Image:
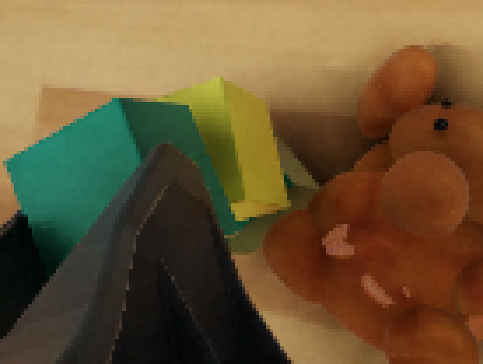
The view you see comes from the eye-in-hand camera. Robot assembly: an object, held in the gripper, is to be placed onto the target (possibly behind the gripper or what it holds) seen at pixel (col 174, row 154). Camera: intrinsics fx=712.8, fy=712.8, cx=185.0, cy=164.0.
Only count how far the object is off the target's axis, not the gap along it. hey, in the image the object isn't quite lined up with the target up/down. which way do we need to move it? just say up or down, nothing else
up
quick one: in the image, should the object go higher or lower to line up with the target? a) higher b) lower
a
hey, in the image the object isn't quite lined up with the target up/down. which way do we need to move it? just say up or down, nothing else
up
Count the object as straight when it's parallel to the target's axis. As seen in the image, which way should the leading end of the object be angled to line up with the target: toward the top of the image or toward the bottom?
bottom
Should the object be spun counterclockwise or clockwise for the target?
Clockwise
